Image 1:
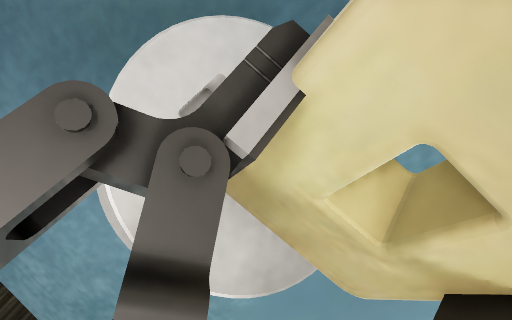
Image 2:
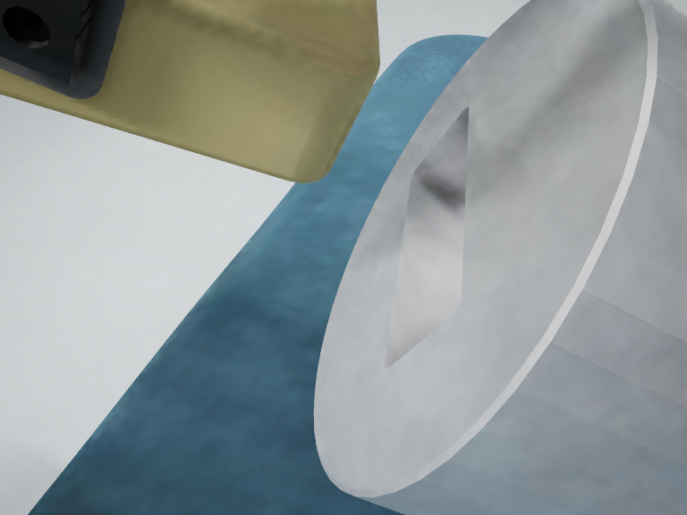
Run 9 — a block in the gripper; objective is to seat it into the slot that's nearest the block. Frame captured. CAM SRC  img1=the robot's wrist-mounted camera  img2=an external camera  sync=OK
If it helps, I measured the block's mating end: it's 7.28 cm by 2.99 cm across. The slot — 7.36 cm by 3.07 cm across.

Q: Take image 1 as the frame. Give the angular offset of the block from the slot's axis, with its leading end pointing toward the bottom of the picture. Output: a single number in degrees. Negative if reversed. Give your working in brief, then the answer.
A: Leading end at [297, 207]
50 mm back along its center line: [391, 171]
If it were straight, that would be at [403, 201]
The difference has a component of 31.2 px toward the top of the picture
At about 3.91 px/mm, that's 31.2 / 3.91 = 8.0 mm
Its tail end leans asin(8.0 / 50) = 9° that way, so its leading end points toward the bottom of the picture
Final answer: 9
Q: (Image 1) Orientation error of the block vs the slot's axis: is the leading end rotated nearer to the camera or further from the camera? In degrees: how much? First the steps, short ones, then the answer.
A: If it were straight, the block would be seen about 33° from end-on
It's seen about 31° from end-on
Its tail end leans 33 - 31 = 2° nearer to the camera, so its leading end points further from the camera
Final answer: 2 degrees further
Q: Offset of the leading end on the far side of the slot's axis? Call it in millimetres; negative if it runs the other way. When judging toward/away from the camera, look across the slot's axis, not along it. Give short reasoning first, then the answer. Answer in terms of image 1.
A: Image 1: leading end at [297, 207], slot at [253, 149]
Image 2: leading end at [355, 55], slot at [430, 225]
Let g be the gap along the axis, d the offset away from image 1's camera, and s the offset downward in image 1
s ≈ 27.5 mm
In image 1 it looks 7.7 mm out along the axis: 0.47 g + 0.87 d - 0.15 s = 7.7
In image 2 it looks 34.6 mm out along the axis: 0.94 g + 0.32 d + 0.09 s = 34.6
Solving: g = 36.2 mm, d = -6.0 mm
Final answer: -6.0
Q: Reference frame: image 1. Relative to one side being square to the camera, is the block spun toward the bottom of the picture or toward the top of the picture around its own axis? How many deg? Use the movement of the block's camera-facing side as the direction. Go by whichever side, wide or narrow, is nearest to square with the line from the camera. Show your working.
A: Across its leading end, its midline runs from [234, 152] to [357, 258]
Square to the camera, that would run from [267, 131] to [328, 288]
So it's rolled about 33° toward the bottom of the picture
Final answer: 33 degrees down
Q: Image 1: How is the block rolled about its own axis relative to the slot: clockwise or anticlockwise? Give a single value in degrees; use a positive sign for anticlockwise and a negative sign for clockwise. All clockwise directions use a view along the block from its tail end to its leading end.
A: 3
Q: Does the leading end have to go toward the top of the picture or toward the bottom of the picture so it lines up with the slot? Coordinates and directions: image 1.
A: Up
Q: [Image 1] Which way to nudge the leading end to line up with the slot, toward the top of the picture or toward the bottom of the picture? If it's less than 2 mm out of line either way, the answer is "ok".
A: Up
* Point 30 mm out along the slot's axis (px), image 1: [286, 137]
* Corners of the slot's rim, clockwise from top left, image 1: [175, 112], [220, 71], [318, 181], [285, 226]
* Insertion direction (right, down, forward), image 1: [-0.45, 0.14, 0.88]
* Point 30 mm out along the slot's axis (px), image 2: [326, 172]
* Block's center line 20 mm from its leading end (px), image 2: [275, 23]
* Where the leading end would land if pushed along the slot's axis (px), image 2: [479, 125]
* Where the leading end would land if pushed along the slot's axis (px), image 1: [254, 209]
